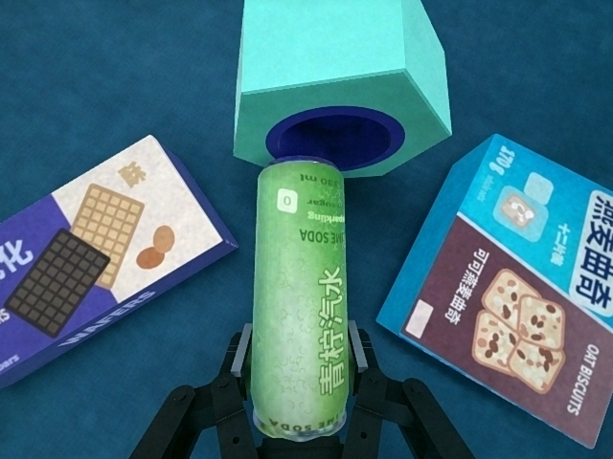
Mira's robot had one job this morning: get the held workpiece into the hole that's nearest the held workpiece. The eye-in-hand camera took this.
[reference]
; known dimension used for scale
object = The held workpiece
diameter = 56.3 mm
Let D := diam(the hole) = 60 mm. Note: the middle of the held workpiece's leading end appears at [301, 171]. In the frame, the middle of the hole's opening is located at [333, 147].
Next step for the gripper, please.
Move the held workpiece 19 mm right and 33 mm closer to the camera. Then slide it straight in.
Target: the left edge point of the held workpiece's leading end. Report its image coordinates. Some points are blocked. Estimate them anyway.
[263, 172]
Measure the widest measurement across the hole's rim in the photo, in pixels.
114 px
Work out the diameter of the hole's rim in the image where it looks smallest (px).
53 px
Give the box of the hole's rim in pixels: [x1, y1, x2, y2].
[278, 114, 391, 168]
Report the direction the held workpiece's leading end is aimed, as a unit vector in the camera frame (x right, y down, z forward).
[0.00, -0.98, 0.17]
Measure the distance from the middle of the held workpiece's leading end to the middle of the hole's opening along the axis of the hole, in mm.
0 mm
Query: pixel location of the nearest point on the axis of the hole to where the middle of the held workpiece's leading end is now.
[333, 148]
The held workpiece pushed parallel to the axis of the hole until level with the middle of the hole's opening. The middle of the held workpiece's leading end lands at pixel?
[301, 170]
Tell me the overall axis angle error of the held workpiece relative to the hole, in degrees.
1°
